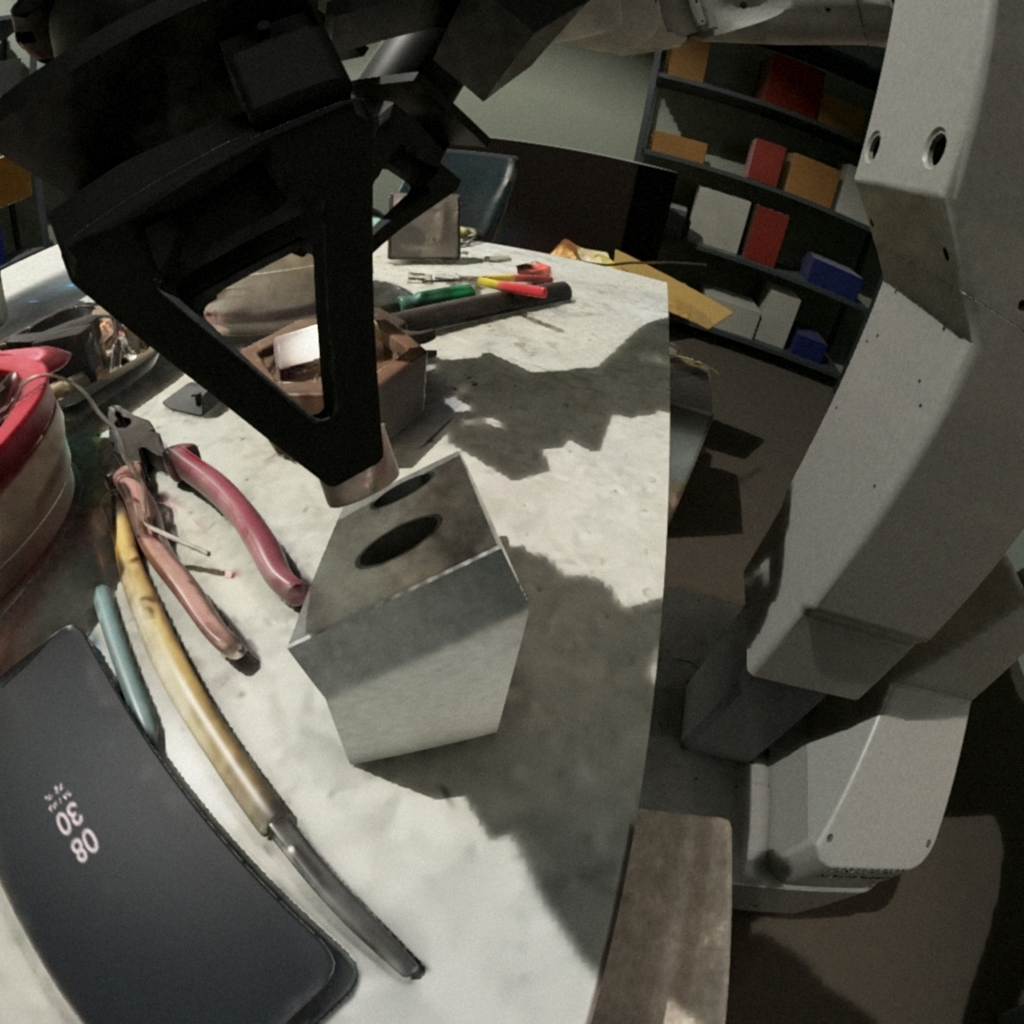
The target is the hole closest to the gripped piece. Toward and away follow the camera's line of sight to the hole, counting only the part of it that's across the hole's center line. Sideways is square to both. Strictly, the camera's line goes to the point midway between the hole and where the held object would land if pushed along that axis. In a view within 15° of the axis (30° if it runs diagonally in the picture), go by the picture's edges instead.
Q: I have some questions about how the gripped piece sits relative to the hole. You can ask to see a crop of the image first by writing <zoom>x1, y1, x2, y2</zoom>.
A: <zoom>270, 420, 460, 610</zoom>
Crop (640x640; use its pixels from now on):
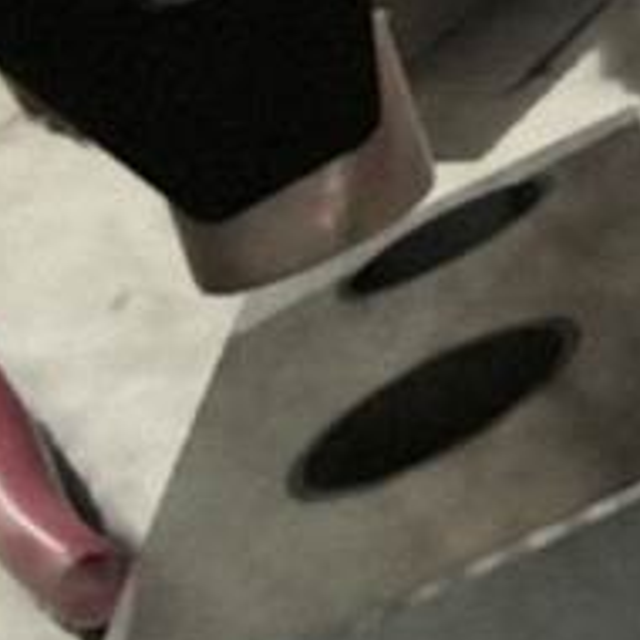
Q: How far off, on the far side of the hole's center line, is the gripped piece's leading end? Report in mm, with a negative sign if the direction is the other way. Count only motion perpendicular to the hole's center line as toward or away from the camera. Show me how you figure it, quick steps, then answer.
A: Leading end at x=318, y=235, hole at x=431, y=405
Gap along the axis ≈ 18.7 mm
Pushed straight in, it lands at x=433, y=441
Its miss has a component of 32.0 px closer to the camera
Scale that way ≈ 3.89 px/mm
Offset = 32.0 / 3.89 = 8.2 mm
=> -8.2
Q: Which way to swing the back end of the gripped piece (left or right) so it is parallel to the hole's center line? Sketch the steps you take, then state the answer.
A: Leading end at x=318, y=235
10 mm back along its center line: x=264, y=116
If it were straight, that would be at x=256, y=119
The difference has a component of 8.1 px right
At about 13.43 px/mm, that's 8.1 / 13.43 = 0.6 mm
Its back end leans asin(0.6 / 10) = 3° that way, so its leading end points left
=> left
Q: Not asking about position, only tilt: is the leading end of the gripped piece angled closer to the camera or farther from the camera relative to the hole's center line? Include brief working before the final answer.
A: Leading end at x=318, y=235
10 mm back along its center line: x=264, y=116
If it were straight, that would be at x=256, y=119
The difference has a component of 0.5 px closer to the camera
At about 1.6 px/mm, that's 0.5 / 1.6 = 0.3 mm
Its back end leans asin(0.3 / 10) = 2° that way, so its leading end points farther from the camera
=> farther
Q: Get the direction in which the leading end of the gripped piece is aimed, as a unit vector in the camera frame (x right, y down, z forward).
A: [0.33, 0.87, 0.37]
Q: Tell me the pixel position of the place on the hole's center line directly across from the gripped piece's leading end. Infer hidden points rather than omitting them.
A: x=323, y=210
